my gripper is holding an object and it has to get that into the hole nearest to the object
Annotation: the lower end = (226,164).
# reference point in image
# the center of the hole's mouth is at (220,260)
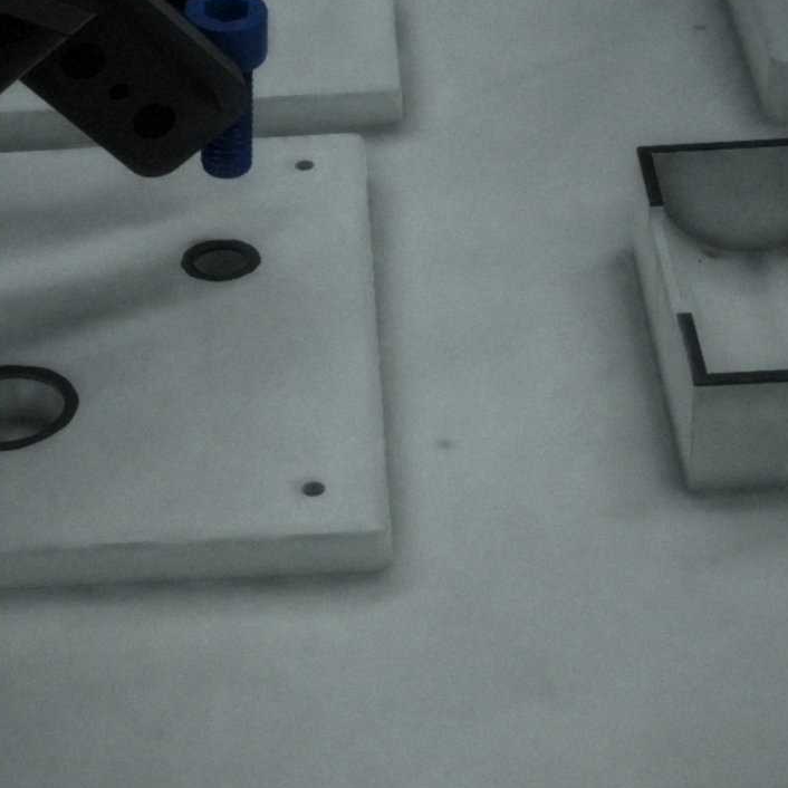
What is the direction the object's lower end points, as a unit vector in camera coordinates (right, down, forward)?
[0.00, 0.75, 0.66]
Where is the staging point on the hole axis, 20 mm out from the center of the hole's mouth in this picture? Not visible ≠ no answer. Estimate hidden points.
(211,151)
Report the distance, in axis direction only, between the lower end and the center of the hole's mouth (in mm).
15.3 mm
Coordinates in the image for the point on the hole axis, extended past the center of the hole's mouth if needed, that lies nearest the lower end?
(213,177)
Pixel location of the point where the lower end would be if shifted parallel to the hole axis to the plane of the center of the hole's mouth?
(233,246)
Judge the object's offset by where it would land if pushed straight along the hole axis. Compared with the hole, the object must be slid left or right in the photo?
Left
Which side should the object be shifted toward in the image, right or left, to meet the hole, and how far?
Left, 2.2 mm
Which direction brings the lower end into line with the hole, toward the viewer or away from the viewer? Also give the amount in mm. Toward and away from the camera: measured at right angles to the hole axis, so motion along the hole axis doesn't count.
Toward, 3.8 mm
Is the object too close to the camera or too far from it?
Too far
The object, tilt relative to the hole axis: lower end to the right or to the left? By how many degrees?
Left, 4 degrees
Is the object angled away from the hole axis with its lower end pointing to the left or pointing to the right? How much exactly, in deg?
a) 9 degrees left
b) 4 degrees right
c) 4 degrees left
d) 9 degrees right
c
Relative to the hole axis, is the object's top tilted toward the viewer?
Yes
